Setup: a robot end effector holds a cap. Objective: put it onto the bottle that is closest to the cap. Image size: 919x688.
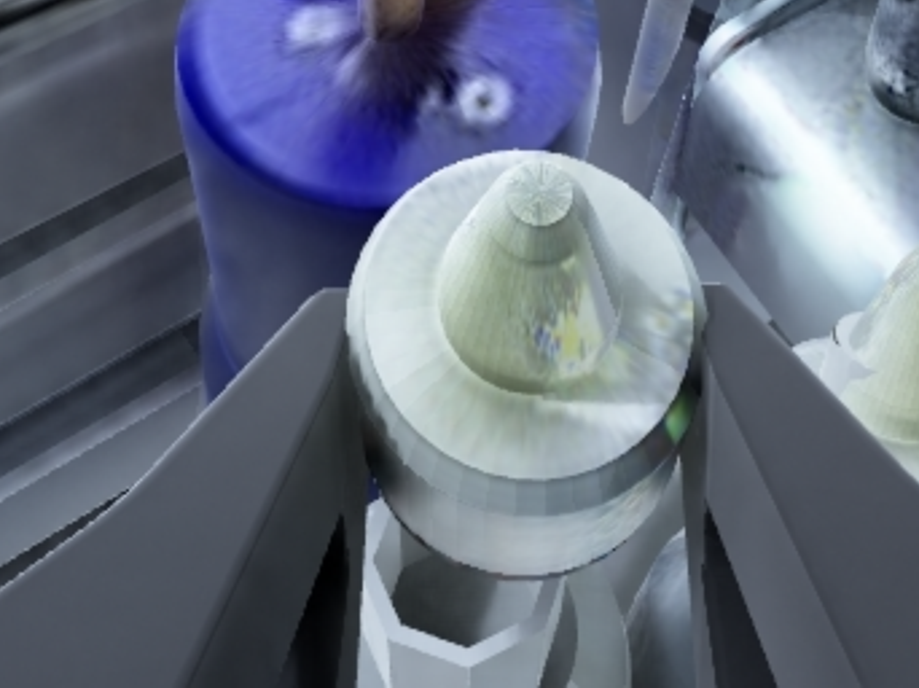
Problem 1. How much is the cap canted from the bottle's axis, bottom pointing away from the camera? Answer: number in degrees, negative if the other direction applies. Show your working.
Bottom at (517, 415)
30 mm back along its center line: (522, 252)
If it were straight, that would be at (535, 195)
The difference has a component of 55.3 px towards the camera
At about 15.6 px/mm, that's 55.3 / 15.6 = 3.5 mm
Its top leans asin(3.5 / 30) = 7° that way, so its bottom points away from the camera
Final answer: 7
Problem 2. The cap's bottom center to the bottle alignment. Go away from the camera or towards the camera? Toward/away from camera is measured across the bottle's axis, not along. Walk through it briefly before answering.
Bottom at (517, 415), bottle at (462, 554)
Gap along the axis ≈ 30.4 mm
Pushed straight on, it lands at (505, 566)
Its miss has a component of 9.5 px towards the camera
Scale that way ≈ 11.95 px/mm
Offset = 9.5 / 11.95 = 0.8 mm
Final answer: Away
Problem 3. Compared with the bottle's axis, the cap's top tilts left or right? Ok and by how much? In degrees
Left, 1°
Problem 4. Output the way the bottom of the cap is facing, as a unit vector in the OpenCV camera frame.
[-0.02, 0.55, 0.83]
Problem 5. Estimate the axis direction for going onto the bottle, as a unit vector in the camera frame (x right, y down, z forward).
[-0.04, 0.65, 0.76]
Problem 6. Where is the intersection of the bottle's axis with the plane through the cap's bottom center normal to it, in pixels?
(466, 402)
